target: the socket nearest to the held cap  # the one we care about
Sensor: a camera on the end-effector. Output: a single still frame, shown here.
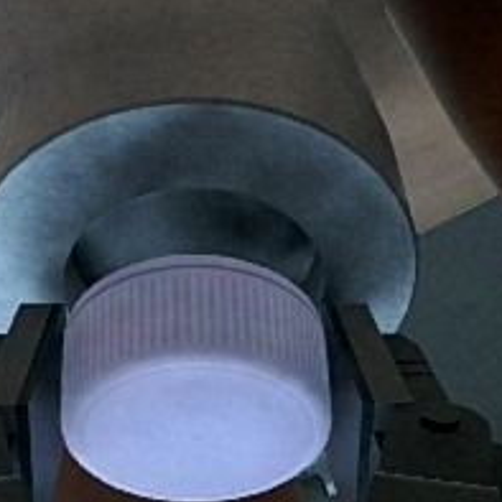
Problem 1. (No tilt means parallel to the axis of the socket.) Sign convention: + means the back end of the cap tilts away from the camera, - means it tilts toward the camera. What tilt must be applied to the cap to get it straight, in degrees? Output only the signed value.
-4
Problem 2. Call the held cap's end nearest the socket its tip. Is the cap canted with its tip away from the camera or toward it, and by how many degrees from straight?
Tip toward the camera, 4°
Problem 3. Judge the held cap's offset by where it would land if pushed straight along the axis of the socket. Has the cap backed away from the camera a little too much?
Yes
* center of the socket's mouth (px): (194, 290)
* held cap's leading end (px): (194, 338)
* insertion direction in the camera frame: [-0.04, -0.67, 0.74]
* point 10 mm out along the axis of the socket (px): (195, 335)
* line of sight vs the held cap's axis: 51°
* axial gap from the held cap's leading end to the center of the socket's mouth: 6.3 mm
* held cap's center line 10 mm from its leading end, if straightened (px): (195, 385)
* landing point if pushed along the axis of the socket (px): (194, 310)
